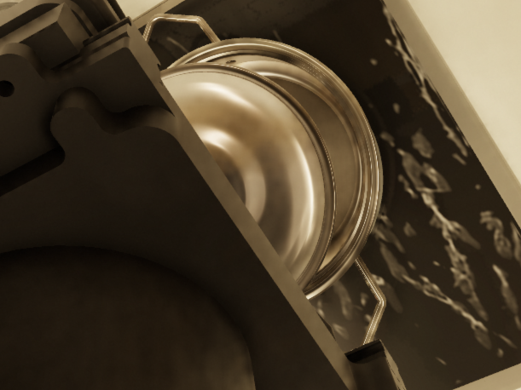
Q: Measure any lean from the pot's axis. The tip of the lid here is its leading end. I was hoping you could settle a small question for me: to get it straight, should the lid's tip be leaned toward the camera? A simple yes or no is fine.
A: Yes
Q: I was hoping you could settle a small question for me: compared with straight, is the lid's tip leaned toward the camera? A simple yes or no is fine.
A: No
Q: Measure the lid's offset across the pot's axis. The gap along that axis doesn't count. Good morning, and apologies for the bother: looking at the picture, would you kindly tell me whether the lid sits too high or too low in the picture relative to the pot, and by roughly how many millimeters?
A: Too low, by 5 mm
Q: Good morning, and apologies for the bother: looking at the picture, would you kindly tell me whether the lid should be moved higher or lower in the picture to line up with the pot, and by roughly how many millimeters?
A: Higher, by 5 mm
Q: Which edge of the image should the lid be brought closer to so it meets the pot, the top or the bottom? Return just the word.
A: top
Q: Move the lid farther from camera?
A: No
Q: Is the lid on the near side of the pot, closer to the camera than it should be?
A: No
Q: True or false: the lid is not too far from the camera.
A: False
